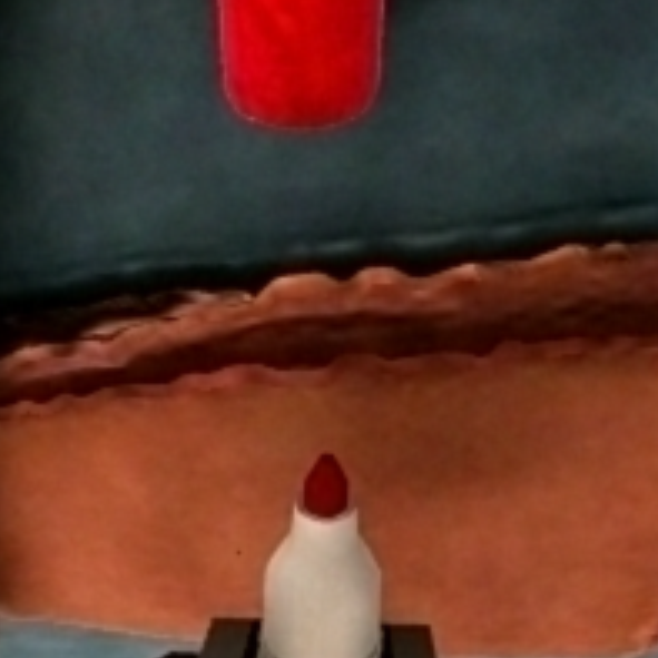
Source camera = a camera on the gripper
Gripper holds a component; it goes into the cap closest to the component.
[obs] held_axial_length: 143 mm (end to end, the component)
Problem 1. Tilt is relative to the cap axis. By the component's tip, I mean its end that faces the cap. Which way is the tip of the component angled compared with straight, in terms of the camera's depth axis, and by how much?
Away from the camera, 11°
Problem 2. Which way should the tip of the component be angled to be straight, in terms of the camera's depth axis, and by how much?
Toward the camera, 11°
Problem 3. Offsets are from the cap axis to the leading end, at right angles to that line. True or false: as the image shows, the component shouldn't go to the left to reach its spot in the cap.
False
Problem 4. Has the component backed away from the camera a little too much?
No
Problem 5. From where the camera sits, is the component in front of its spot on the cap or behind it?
in front
